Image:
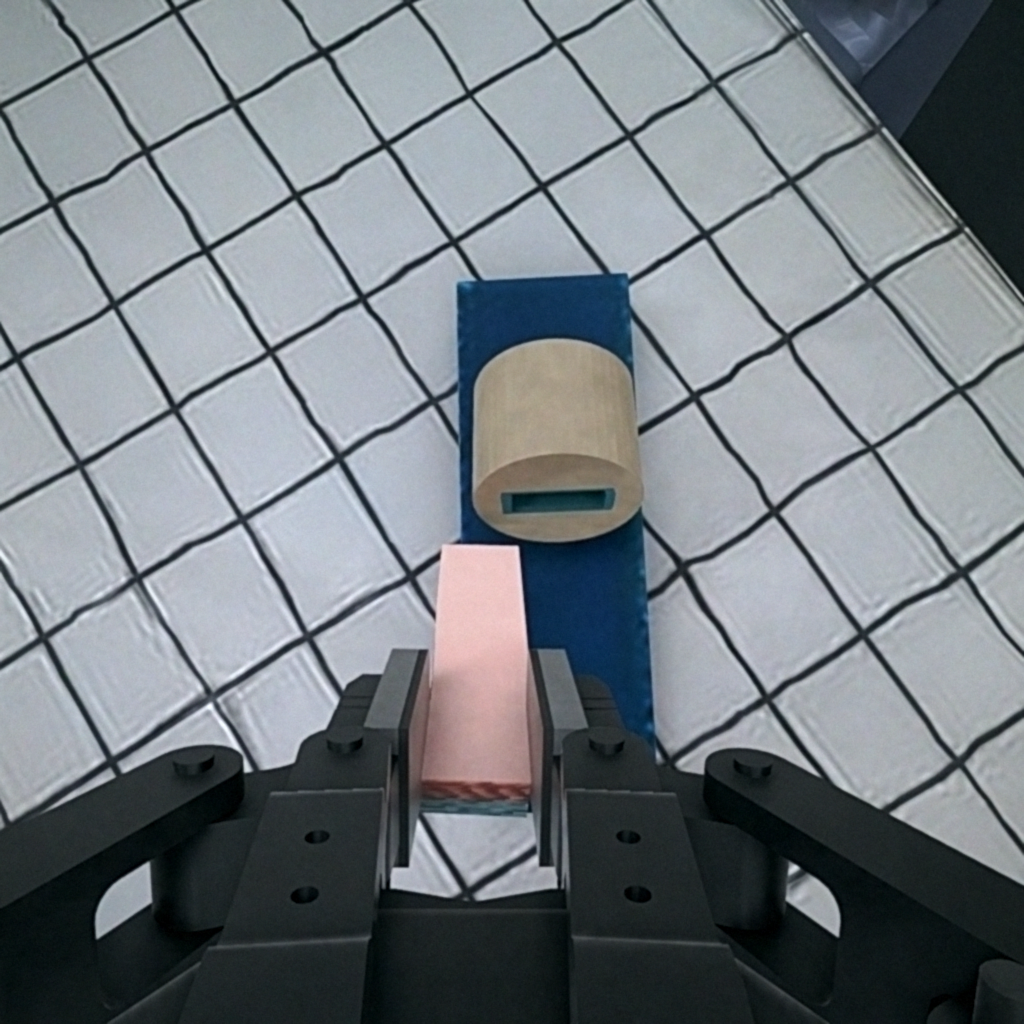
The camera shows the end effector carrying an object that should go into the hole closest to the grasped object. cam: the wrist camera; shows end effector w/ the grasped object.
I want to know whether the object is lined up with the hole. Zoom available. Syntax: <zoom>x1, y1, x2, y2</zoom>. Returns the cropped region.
<zoom>270, 410, 670, 810</zoom>
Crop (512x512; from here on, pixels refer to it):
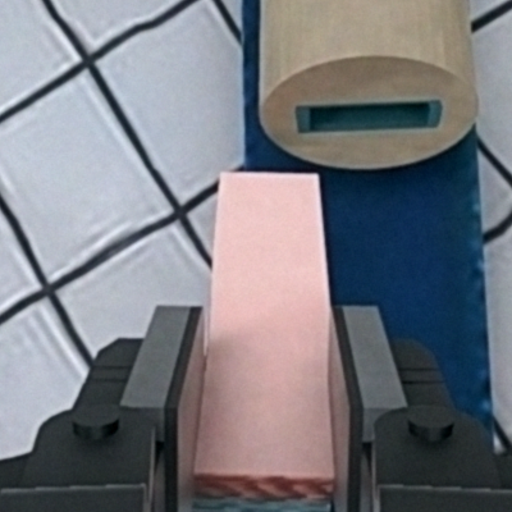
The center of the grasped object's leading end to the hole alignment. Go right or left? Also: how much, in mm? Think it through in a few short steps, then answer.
Leading end at [269, 180], hole at [368, 117]
Gap along the axis ≈ 11.8 mm
Pushed straight in, it lands at [270, 128]
Its miss has a component of 98.9 px left
Scale that way ≈ 5.05 px/mm
Offset = 98.9 / 5.05 = 19.6 mm
So: right, 19.6 mm
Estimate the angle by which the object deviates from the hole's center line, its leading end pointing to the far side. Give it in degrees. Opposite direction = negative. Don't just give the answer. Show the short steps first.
If it were straight, the object would be seen about 62° from end-on
It's seen about 35° from end-on
Its tail end leans 62 - 35 = 27° to the near side, so its leading end points to the far side
So: 27
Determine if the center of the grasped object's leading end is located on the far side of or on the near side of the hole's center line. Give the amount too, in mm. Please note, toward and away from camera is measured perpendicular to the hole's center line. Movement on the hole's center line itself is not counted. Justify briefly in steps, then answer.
Leading end at [269, 180], hole at [368, 117]
Gap along the axis ≈ 11.8 mm
Pushed straight in, it lands at [270, 128]
Its miss has a component of 9.5 px to the far side
Scale that way ≈ 2.61 px/mm
Offset = 9.5 / 2.61 = 3.6 mm
So: far side, 3.6 mm
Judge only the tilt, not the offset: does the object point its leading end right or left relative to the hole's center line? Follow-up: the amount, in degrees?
left, 1°
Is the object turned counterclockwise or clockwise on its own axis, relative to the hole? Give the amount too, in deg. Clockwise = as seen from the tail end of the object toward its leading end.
clockwise, 6°
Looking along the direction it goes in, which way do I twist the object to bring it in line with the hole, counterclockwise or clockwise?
Twist it 6° counterclockwise.
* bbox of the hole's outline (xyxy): [306, 102, 430, 130]
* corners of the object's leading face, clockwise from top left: [220, 171], [318, 173], [317, 188], [221, 187]
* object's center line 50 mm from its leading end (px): [266, 366]
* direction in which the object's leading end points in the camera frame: [-0.02, -0.53, 0.85]
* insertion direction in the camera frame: [-0.01, -0.86, 0.51]
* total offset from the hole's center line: 19.9 mm
